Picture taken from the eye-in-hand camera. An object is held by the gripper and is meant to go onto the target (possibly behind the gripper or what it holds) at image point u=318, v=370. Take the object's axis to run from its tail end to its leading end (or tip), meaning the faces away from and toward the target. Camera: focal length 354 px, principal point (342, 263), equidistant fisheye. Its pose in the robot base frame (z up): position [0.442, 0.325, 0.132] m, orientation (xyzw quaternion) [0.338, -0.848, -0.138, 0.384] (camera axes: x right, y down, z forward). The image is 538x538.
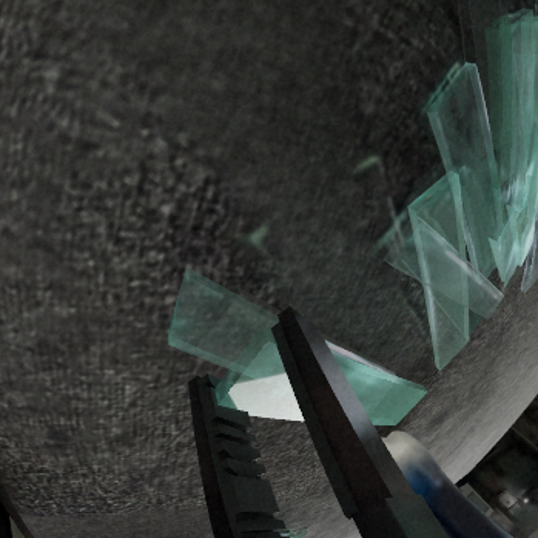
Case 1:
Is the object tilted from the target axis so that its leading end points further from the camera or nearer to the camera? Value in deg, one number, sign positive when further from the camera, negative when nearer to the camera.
-4
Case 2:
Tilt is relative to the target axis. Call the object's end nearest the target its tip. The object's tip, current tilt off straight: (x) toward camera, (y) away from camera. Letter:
x
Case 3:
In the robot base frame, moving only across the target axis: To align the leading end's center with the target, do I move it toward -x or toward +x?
-x
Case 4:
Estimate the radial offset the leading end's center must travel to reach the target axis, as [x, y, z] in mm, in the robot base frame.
[-2.9, 5.6, 0.0]
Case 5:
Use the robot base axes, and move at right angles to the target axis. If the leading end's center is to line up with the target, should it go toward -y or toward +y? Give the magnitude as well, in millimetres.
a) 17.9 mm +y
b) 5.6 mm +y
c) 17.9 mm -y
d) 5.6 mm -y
b
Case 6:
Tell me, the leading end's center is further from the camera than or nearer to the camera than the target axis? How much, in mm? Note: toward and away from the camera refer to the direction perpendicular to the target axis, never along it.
4.3 mm nearer
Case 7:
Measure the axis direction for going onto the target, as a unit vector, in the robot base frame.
[0.00, 0.00, -1.00]
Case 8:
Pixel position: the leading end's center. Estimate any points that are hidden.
(353, 393)
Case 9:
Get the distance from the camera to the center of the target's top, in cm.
14.4 cm
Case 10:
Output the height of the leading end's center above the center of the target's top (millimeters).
19.9
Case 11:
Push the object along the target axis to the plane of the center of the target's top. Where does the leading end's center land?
(324, 358)
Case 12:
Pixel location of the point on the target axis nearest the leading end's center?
(346, 405)
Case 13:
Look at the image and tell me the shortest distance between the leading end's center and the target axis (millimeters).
6.3
